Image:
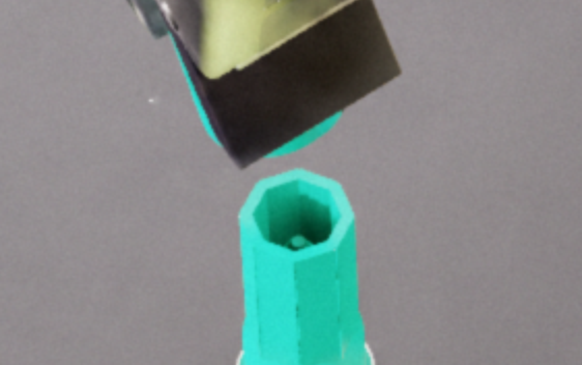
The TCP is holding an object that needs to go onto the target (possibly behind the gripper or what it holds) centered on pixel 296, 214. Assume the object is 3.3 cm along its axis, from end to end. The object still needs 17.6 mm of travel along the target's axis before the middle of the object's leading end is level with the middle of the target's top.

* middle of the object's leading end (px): (275, 96)
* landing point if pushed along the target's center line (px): (281, 189)
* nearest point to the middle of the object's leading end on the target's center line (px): (291, 121)

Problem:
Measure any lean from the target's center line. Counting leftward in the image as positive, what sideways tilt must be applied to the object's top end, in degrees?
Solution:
-12°

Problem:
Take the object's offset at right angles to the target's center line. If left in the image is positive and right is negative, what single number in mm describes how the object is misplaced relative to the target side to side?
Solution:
+1.6 mm

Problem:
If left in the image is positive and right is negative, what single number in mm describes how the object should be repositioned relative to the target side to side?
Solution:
-1.6 mm

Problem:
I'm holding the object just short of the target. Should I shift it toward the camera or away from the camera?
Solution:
I should shift it toward the camera.
